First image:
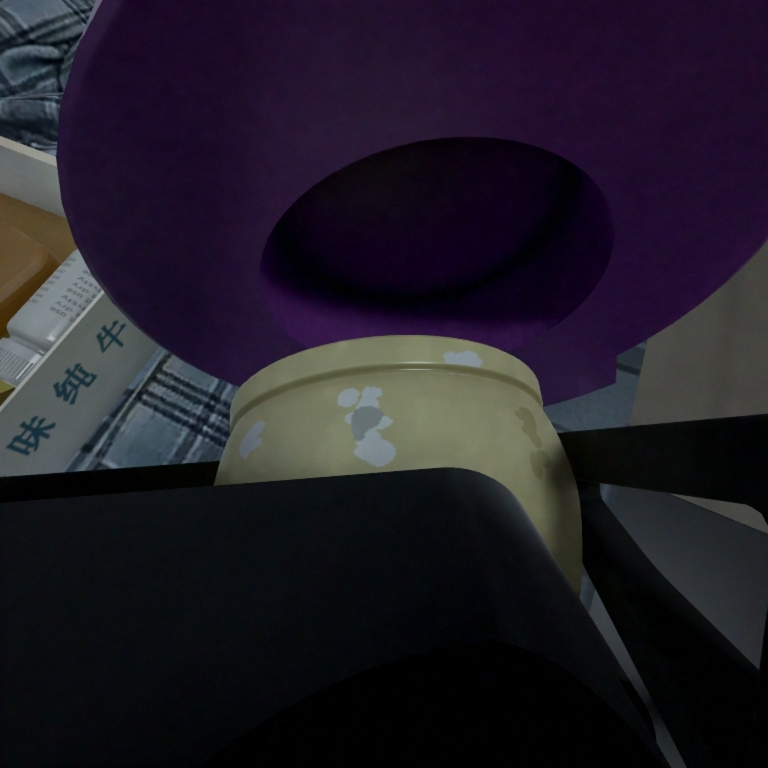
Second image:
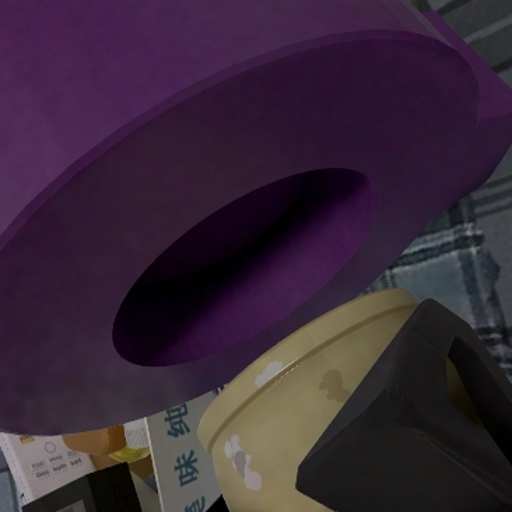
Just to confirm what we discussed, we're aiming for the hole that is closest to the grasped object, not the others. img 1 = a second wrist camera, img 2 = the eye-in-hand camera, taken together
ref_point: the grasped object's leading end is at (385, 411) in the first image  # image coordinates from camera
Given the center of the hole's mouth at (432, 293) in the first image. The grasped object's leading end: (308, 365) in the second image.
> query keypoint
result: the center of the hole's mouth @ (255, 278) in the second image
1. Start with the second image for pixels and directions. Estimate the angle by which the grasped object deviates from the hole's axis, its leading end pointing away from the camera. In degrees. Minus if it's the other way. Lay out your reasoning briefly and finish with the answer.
Leading end at (308, 365)
10 mm back along its center line: (327, 395)
If it were straight, that would be at (327, 395)
The difference has a component of 0.0 px towards the camera
At about 0.66 px/mm, that's 0.0 / 0.66 = 0.0 mm
Its rear end leans asin(0.0 / 10) = 0° that way
Answer: 0
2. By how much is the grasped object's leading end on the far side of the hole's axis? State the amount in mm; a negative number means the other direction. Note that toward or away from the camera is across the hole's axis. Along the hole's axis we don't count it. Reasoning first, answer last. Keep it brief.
The second image: leading end at (308, 365), hole at (255, 278)
The first image: leading end at (385, 411), hole at (432, 293)
Let g be the gap along the axis, d the offset away from the second image's camera, and s the offset to the right in the second image
s ≈ -1.5 mm
In the second image it looks 28.6 mm out along the axis: 0.92 g + 0.4 d = 28.6
In the first image it looks -15.0 mm across the axis (right is positive): -0.71 d + 0.7 s = -15.0
Solving: g = 22.5 mm, d = 19.6 mm
Answer: 19.6
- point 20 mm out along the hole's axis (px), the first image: (443, 368)
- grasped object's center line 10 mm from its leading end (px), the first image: (389, 451)
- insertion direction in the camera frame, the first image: [-0.07, -0.90, 0.44]
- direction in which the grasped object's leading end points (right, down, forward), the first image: [-0.07, -0.90, 0.44]
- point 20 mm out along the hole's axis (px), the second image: (296, 338)
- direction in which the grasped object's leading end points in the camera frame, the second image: [-0.55, -0.77, 0.32]
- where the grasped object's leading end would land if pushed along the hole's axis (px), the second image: (266, 303)
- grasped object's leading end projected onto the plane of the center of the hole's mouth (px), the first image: (379, 331)
